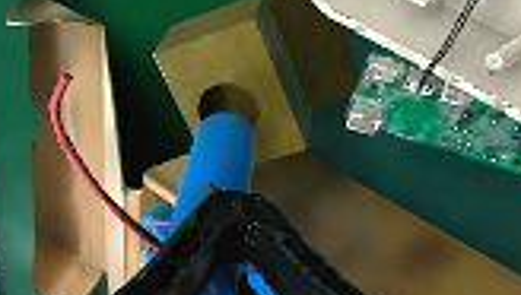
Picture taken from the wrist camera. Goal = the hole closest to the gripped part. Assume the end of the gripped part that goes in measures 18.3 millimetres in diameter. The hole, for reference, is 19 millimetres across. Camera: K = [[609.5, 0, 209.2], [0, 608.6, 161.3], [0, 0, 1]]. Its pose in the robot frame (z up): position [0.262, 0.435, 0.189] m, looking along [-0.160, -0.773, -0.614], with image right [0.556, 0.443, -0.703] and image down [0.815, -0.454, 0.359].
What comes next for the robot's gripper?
Tilt the gripped part's rear end 2.8° left, pivoting on its leading end. Move the gripped part 1.7 mm left and 5.5 mm toward the camera. Then push it straight in.
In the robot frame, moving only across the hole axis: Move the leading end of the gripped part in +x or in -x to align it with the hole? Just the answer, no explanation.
-x
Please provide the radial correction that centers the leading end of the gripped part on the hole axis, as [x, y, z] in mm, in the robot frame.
[-3.7, 4.4, 0.3]
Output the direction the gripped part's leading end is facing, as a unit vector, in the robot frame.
[-0.50, -0.36, -0.79]
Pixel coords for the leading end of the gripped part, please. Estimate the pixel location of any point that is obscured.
(225, 138)
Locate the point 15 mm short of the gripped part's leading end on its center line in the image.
(220, 164)
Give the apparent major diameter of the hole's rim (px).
62 px
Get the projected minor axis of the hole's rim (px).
54 px
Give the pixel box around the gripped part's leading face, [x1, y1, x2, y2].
[196, 111, 255, 163]
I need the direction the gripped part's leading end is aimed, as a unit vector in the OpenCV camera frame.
[0.12, -0.53, 0.84]
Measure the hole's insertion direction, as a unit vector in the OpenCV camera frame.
[0.17, -0.53, 0.83]
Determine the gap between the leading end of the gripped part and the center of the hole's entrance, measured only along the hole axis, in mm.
6.5 mm
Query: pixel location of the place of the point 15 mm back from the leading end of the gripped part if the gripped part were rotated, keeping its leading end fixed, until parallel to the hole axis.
(217, 164)
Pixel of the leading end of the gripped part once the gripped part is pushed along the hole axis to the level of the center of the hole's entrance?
(228, 127)
